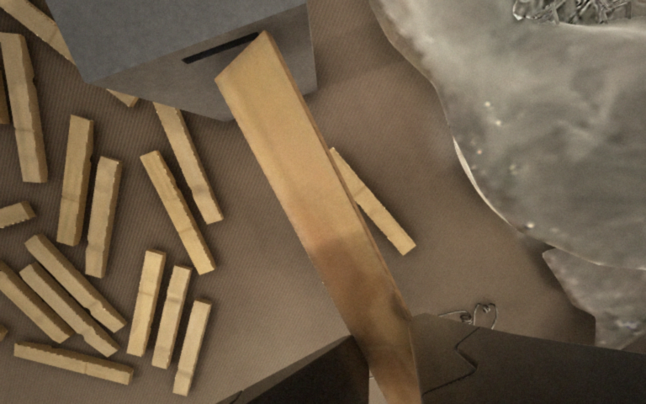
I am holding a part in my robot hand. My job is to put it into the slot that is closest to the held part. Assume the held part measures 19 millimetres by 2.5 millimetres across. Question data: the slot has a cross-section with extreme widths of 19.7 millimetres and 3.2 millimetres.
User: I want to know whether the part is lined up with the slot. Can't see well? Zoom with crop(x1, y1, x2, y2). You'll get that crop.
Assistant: crop(50, 0, 450, 400)
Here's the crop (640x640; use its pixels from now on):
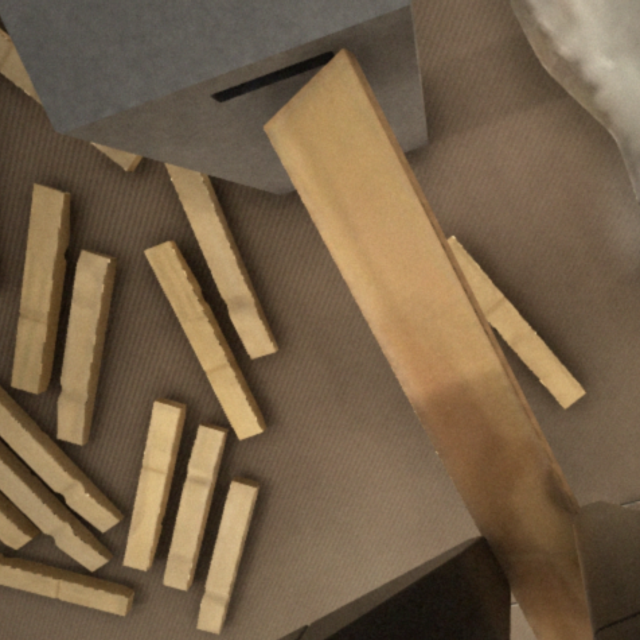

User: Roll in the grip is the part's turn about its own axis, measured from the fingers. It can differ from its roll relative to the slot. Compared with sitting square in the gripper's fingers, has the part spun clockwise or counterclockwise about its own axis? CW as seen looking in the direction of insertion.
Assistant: Counterclockwise

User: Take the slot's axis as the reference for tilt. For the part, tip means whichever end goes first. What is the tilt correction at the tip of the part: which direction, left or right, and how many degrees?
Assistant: Right, 8°

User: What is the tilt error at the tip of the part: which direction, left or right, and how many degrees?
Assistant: Left, 8°

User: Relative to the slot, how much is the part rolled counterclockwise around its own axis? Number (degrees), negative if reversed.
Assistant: +23

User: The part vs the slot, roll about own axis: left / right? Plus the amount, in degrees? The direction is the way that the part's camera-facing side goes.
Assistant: Left, 23°

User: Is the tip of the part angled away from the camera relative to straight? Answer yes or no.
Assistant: yes

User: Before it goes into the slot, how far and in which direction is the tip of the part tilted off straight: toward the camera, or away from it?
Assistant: 6° away from the camera
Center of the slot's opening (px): [273, 77]
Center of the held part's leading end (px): [305, 92]
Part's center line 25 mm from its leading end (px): [382, 240]
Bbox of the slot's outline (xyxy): [208, 50, 337, 102]
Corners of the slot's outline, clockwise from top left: [208, 95], [331, 50], [337, 60], [220, 102]
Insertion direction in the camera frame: [-0.30, -0.93, -0.19]
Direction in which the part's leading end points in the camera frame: [-0.46, -0.88, -0.11]
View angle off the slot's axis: 66°
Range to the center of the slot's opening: 7.5 cm
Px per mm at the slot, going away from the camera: 3.3
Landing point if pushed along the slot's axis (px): [297, 70]
